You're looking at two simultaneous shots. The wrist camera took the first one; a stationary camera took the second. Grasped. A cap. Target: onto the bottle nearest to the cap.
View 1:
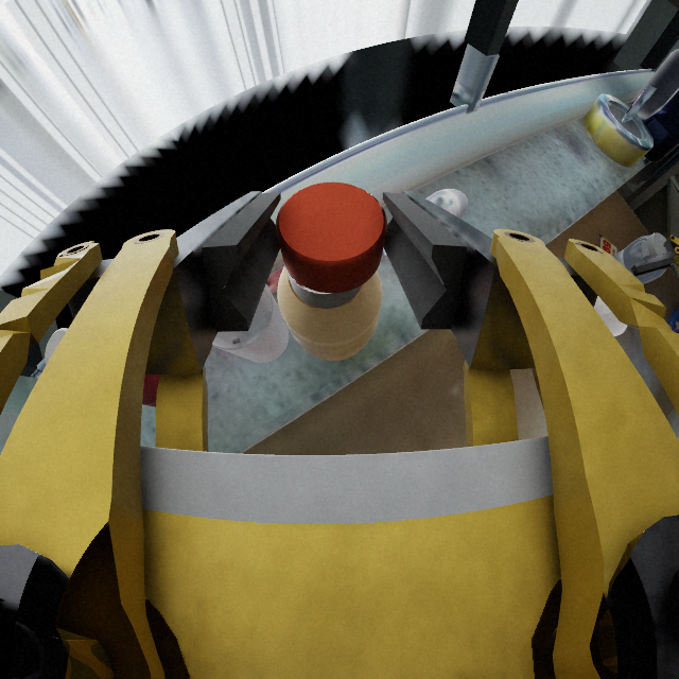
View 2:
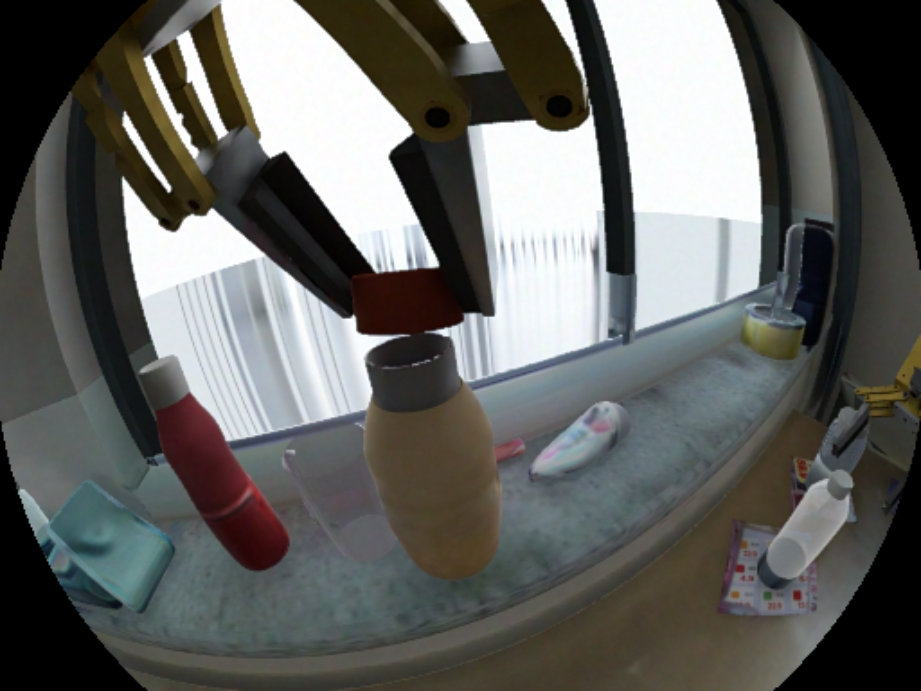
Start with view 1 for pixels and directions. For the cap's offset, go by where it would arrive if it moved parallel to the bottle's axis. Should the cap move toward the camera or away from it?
away
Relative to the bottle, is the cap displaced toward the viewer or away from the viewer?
Toward the viewer
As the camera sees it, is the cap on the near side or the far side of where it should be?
the near side
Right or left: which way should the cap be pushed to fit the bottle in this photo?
It should be pushed to the left.
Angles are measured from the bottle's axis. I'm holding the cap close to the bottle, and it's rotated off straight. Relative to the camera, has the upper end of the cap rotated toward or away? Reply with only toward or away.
away
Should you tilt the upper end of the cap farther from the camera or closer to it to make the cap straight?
closer
